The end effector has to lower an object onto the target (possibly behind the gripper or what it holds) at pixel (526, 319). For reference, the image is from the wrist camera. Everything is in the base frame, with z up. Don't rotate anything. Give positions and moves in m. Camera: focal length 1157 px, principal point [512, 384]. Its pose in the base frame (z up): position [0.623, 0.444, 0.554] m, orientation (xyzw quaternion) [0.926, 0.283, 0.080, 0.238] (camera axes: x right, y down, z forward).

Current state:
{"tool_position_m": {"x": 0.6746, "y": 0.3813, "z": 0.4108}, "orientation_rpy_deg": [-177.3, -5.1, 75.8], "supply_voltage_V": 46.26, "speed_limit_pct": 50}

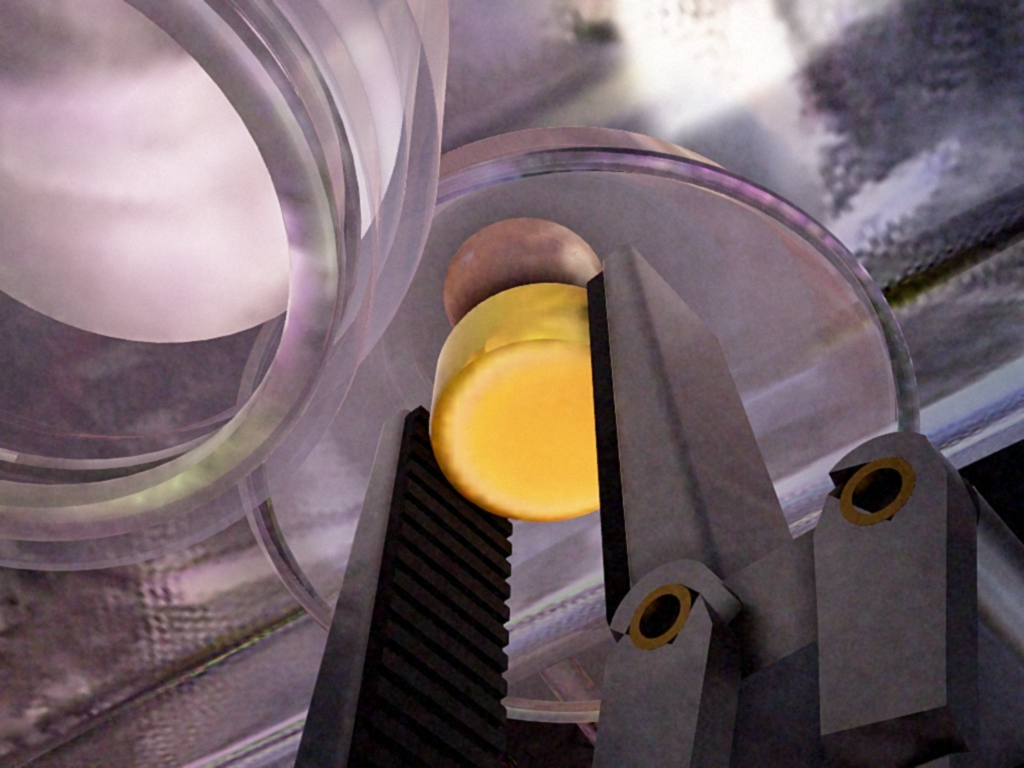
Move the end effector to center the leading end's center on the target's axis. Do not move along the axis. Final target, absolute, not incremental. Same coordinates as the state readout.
{"x": 0.6689, "y": 0.3853, "z": 0.4108}
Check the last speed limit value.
50%
